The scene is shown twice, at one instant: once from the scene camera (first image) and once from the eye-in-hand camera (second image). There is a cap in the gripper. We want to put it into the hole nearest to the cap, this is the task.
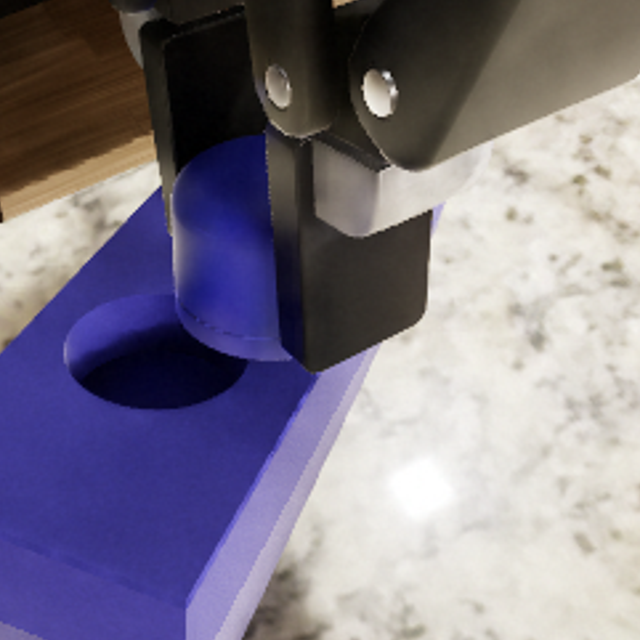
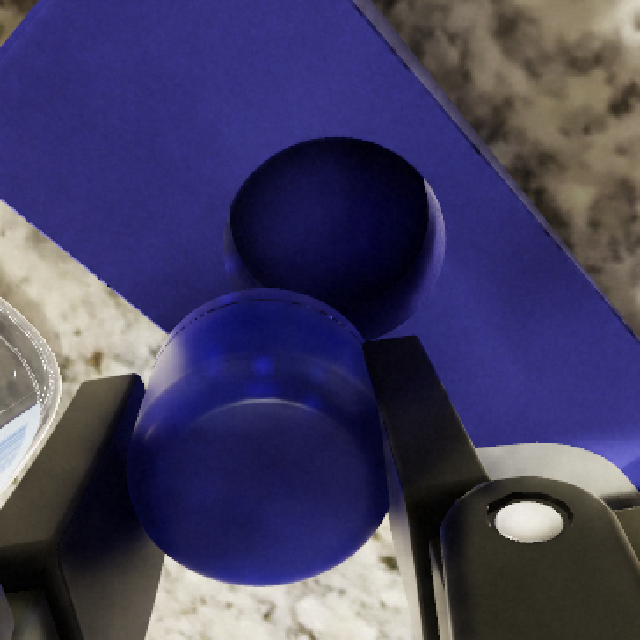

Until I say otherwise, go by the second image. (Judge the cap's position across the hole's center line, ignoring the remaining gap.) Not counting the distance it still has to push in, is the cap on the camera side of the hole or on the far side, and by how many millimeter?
On the far side, 15.6 mm.

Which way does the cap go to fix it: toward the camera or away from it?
Toward the camera, 15.6 mm.

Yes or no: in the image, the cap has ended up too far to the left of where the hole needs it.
Yes

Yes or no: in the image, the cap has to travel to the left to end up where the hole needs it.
No

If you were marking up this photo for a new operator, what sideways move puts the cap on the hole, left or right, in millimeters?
Right, 10.4 mm

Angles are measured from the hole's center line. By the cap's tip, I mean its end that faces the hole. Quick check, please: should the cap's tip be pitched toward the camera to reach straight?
Yes

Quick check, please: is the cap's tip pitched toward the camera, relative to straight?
No
